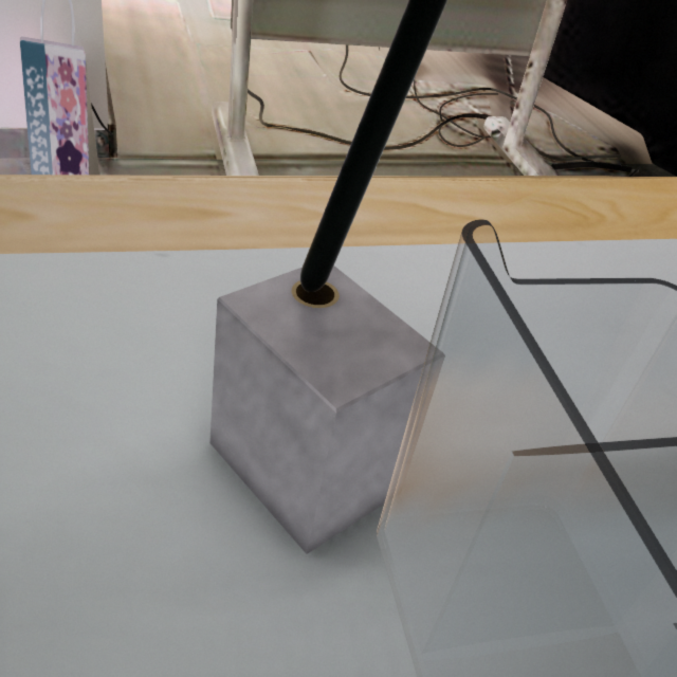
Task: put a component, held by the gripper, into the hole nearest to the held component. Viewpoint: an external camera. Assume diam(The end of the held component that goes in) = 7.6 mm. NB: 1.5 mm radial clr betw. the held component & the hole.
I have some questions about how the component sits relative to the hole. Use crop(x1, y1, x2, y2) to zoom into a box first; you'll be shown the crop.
crop(250, 190, 380, 320)
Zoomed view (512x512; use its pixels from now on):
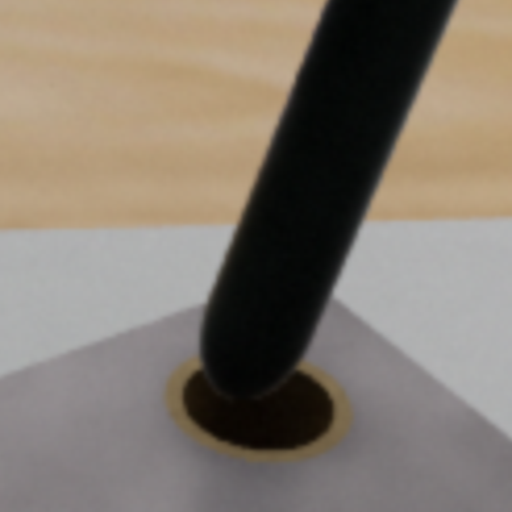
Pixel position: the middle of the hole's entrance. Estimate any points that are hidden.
(258, 403)
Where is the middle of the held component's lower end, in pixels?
(229, 392)
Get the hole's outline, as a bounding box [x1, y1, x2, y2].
[182, 357, 334, 451]
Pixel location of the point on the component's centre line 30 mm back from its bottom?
(382, 22)
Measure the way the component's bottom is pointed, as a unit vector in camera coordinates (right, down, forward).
[-0.34, 0.73, 0.59]
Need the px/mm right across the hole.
14.6
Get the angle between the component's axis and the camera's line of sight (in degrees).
56 deg
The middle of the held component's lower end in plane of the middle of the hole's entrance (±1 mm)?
yes
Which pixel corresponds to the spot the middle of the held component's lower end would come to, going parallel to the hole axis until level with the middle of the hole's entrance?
(228, 398)
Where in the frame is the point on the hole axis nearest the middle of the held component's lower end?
(259, 398)
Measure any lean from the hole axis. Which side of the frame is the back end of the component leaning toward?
Right
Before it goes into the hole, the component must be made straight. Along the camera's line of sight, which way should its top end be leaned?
Toward the camera
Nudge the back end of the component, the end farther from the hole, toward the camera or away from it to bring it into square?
Toward the camera
